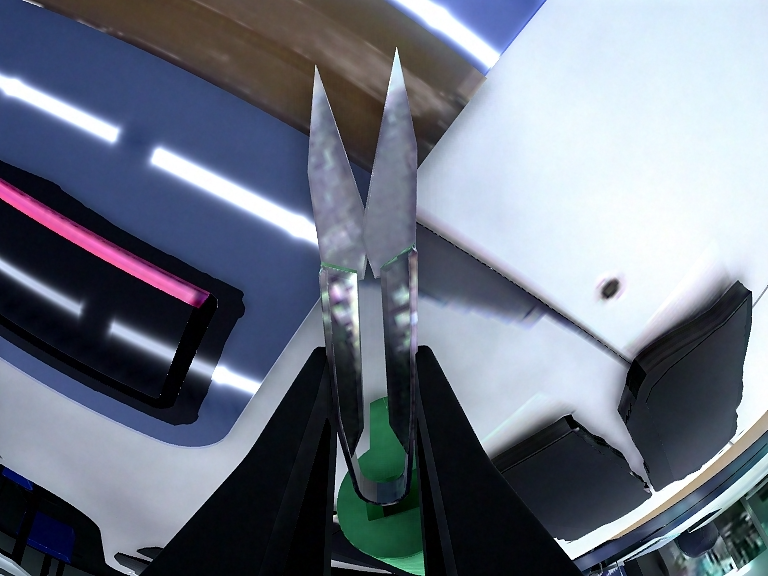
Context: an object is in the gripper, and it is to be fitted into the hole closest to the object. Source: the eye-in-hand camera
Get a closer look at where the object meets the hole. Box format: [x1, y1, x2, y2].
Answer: [210, 256, 530, 576]
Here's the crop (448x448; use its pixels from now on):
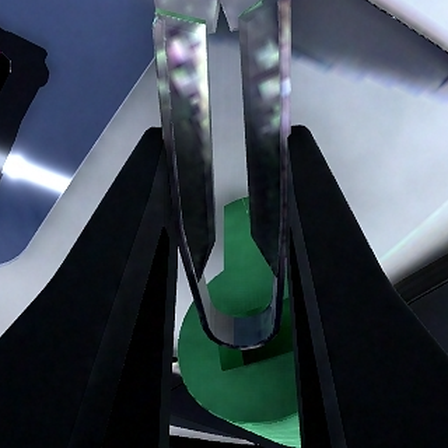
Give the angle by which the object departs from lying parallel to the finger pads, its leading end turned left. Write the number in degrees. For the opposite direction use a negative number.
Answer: 0
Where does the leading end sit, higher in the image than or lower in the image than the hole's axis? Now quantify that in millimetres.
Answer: Lower, 5.0 mm
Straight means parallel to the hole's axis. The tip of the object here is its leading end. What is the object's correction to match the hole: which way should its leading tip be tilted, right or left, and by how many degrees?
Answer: Right, 21 degrees
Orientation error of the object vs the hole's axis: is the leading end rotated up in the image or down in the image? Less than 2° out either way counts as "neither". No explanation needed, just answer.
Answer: Down
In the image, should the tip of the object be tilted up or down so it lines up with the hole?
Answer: up
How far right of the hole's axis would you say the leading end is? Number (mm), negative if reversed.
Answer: 0.4
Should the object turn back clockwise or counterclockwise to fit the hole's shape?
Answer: counterclockwise
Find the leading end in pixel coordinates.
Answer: [242, 335]
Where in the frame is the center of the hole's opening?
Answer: [261, 333]
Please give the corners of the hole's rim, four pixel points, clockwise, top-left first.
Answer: [214, 321], [300, 293], [312, 344], [221, 371]
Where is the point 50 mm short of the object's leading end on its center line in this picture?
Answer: [231, 137]
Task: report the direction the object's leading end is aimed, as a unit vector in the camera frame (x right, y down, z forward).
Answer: [0.03, 0.93, 0.37]
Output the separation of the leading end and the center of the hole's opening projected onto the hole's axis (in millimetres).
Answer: 11.6 mm
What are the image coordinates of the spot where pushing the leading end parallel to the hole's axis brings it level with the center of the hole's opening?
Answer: [263, 352]
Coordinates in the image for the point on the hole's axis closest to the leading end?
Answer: [241, 315]
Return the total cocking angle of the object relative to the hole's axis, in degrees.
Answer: 26°
